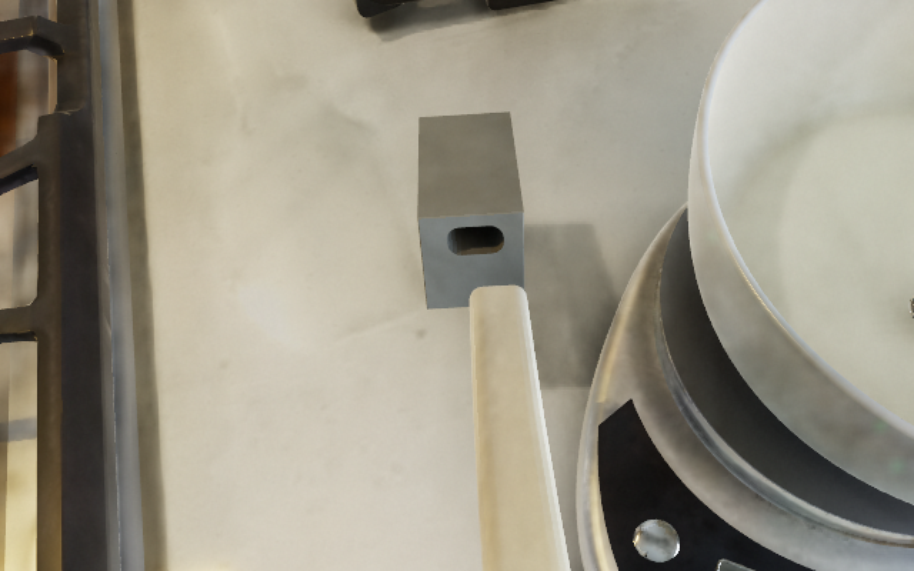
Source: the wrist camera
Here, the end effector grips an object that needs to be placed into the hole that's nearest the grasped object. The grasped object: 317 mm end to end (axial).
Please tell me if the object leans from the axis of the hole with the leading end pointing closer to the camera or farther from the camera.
farther

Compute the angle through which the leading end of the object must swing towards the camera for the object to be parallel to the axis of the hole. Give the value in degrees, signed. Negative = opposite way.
10.2

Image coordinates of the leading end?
x=497, y=294

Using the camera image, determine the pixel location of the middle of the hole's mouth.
x=475, y=240

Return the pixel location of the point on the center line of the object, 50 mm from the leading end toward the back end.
x=509, y=412

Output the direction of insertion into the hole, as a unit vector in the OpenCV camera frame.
[-0.02, -0.65, 0.76]

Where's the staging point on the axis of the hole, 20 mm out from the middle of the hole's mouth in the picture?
x=478, y=286

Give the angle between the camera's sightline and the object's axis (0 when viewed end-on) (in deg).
30.9°

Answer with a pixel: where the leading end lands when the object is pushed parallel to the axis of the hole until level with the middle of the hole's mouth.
x=492, y=239

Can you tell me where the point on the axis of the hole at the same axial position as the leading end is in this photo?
x=479, y=295
